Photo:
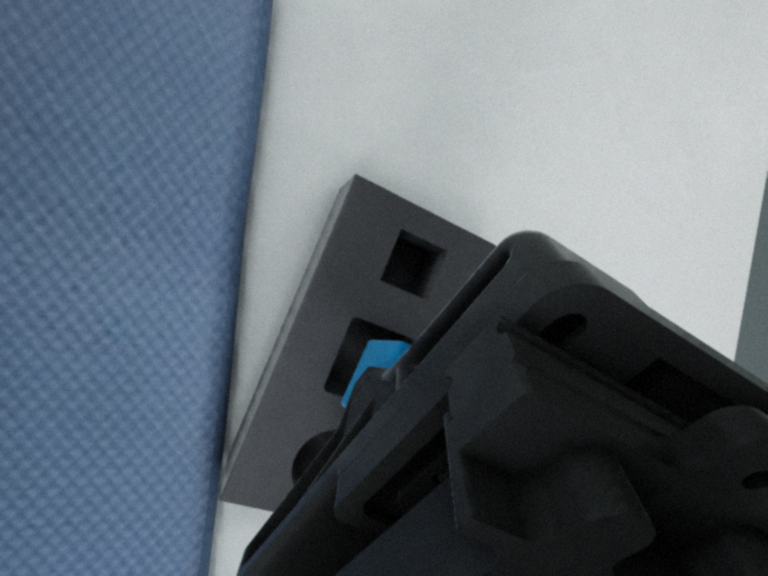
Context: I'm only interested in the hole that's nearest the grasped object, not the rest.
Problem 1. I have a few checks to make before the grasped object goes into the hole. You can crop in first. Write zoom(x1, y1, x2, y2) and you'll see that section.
zoom(270, 300, 470, 500)
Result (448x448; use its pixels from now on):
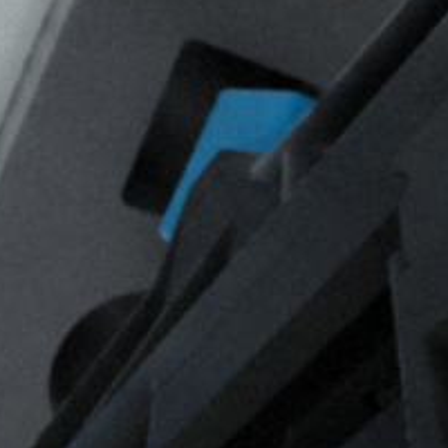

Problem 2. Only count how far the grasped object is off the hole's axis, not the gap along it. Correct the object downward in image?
No

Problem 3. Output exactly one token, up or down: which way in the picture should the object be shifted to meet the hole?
up

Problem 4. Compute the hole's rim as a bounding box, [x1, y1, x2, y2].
[117, 35, 339, 252]

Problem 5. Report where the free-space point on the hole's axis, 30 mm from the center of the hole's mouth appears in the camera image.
[274, 191]

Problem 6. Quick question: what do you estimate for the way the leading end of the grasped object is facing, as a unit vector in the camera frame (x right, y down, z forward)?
[-0.33, 0.13, 0.93]

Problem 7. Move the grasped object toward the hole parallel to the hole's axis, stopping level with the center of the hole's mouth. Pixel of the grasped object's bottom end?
[244, 175]

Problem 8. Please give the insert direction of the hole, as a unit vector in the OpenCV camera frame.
[-0.29, -0.08, 0.95]

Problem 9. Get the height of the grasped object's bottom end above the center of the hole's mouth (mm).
10.5 mm

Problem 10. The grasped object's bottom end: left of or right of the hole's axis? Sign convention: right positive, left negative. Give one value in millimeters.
2.8

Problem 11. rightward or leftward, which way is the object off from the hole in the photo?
rightward

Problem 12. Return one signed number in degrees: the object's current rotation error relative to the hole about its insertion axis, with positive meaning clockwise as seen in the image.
5.9

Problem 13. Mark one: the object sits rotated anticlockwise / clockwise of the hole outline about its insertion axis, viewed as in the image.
clockwise

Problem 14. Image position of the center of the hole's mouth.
[232, 146]

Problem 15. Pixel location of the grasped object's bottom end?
[258, 190]

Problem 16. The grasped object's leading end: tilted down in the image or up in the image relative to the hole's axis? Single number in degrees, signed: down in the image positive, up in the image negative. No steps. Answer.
11.9
